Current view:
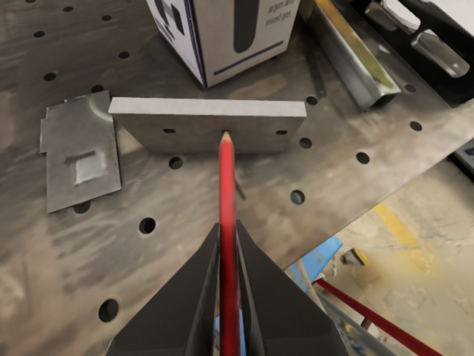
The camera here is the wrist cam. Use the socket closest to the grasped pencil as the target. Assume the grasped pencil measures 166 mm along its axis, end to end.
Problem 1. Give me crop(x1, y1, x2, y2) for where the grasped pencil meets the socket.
crop(160, 80, 260, 180)
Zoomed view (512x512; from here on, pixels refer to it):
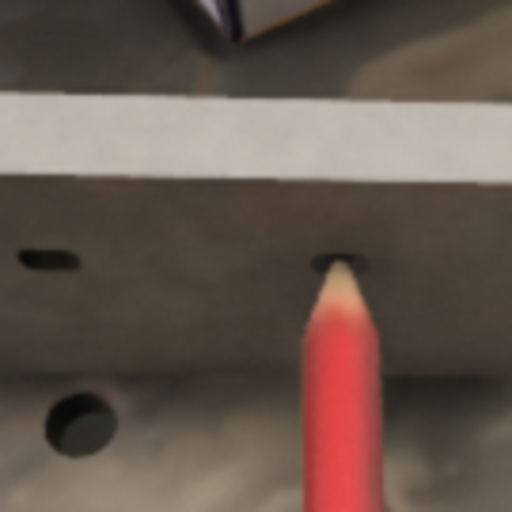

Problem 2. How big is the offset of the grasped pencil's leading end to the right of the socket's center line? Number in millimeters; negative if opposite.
-0.1

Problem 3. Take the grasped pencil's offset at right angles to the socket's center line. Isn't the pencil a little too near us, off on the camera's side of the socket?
Yes

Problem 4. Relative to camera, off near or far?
Near

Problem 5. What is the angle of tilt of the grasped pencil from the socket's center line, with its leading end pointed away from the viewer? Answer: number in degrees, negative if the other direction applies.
-2
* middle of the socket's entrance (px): (340, 264)
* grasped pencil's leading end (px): (339, 263)
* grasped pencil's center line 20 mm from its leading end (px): (341, 367)
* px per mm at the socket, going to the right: 5.6
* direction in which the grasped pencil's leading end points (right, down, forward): [-0.04, -0.96, 0.29]
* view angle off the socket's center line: 54°

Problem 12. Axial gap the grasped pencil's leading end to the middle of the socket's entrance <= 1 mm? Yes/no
no
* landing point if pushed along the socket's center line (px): (340, 248)
